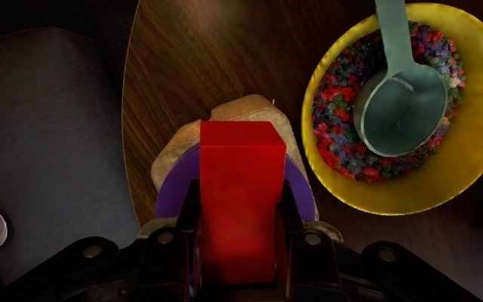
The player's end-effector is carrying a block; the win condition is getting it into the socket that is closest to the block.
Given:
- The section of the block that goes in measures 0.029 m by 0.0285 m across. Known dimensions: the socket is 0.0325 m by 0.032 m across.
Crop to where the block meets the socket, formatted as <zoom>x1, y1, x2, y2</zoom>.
<zoom>130, 52, 380, 302</zoom>
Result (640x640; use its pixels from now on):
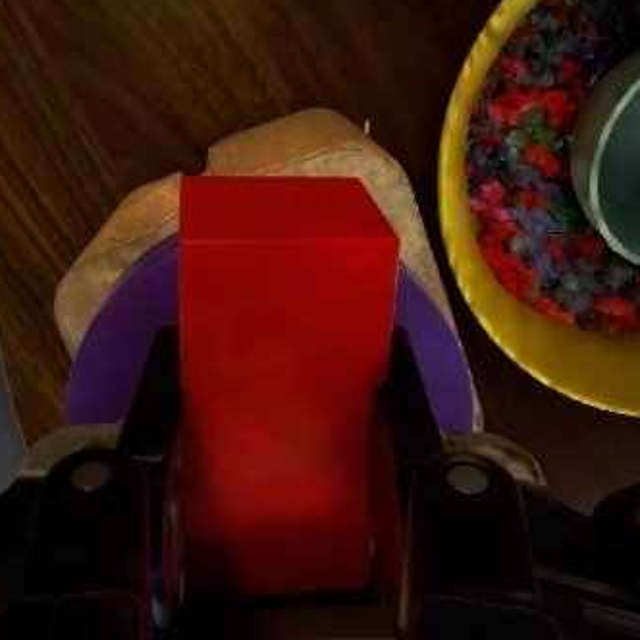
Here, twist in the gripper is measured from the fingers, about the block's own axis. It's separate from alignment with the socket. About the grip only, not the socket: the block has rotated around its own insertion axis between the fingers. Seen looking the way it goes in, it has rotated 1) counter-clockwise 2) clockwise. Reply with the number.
1
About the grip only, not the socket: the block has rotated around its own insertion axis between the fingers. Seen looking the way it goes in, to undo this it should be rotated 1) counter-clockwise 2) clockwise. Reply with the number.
2
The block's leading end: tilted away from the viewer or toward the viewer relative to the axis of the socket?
Away
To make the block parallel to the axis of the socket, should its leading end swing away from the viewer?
No
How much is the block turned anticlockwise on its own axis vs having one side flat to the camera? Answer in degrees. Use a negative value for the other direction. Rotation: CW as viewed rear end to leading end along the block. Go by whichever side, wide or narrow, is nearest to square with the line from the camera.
7
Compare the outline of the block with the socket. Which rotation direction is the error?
Counterclockwise
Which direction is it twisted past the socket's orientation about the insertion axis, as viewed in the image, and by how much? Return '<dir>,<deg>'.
counterclockwise,4
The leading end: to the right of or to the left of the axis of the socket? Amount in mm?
2.0 mm left
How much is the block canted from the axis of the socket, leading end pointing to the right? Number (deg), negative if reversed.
-2
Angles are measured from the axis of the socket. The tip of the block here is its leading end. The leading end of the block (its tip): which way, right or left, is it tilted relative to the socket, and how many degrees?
Left, 2°
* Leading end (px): (269, 532)
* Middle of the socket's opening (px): (280, 545)
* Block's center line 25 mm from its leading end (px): (273, 407)
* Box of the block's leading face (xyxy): [183, 477, 368, 601]
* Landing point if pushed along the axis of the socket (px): (268, 545)
